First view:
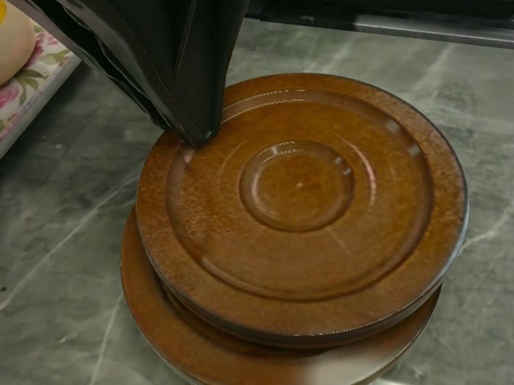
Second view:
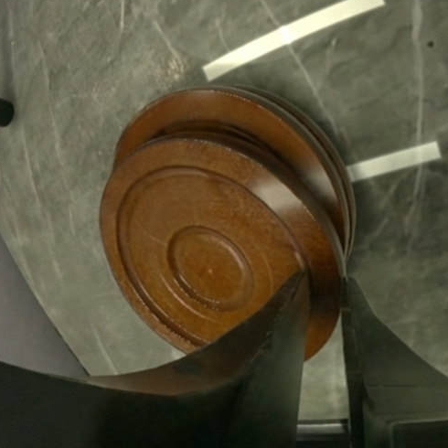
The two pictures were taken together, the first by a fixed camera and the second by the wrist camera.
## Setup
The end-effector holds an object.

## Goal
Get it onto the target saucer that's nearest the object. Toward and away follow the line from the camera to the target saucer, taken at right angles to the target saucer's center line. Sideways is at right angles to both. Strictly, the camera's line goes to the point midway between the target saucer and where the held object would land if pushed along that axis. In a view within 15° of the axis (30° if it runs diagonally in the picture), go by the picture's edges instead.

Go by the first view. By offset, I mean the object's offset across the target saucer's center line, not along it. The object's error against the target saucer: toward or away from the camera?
Away
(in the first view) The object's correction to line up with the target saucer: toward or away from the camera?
Toward
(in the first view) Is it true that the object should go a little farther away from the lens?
No
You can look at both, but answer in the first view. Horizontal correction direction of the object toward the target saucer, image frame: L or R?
L
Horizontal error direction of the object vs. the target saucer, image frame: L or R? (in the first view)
R
